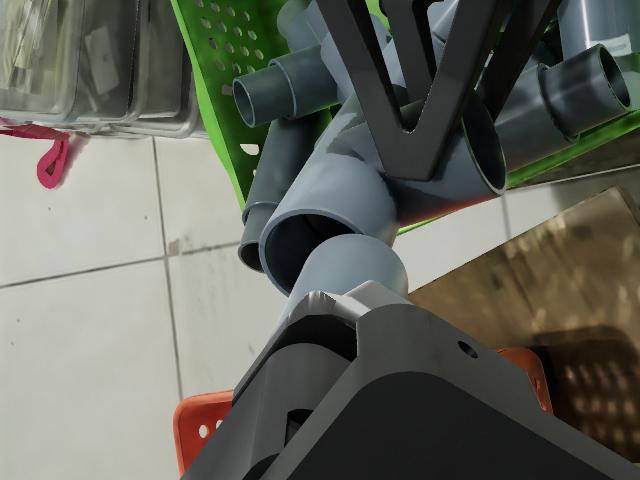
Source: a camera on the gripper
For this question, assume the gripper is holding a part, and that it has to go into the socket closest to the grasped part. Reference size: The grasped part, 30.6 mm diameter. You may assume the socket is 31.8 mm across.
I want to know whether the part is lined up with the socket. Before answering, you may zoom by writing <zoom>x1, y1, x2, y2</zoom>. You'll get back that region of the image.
<zoom>190, 110, 560, 480</zoom>
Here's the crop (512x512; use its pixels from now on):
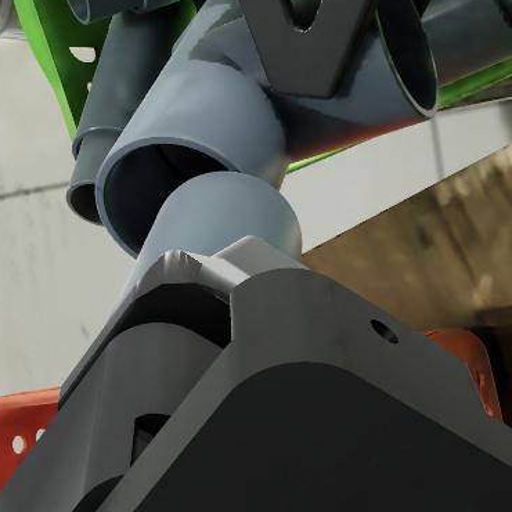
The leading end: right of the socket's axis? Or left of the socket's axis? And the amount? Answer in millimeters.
right, 12.3 mm
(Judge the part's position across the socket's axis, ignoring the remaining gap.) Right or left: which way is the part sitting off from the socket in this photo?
right
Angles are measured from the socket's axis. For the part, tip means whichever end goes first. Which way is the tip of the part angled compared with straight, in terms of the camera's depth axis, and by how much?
Away from the camera, 17°
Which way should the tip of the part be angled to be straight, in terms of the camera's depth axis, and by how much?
Toward the camera, 17°
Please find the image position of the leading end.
(227, 241)
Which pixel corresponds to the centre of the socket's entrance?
(177, 210)
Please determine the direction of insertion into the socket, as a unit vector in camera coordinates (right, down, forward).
[0.28, -0.54, 0.79]
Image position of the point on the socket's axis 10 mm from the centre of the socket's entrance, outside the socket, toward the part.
(163, 238)
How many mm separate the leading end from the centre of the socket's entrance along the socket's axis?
7.2 mm
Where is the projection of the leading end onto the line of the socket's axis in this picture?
(167, 230)
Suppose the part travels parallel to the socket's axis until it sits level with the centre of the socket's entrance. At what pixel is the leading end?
(236, 221)
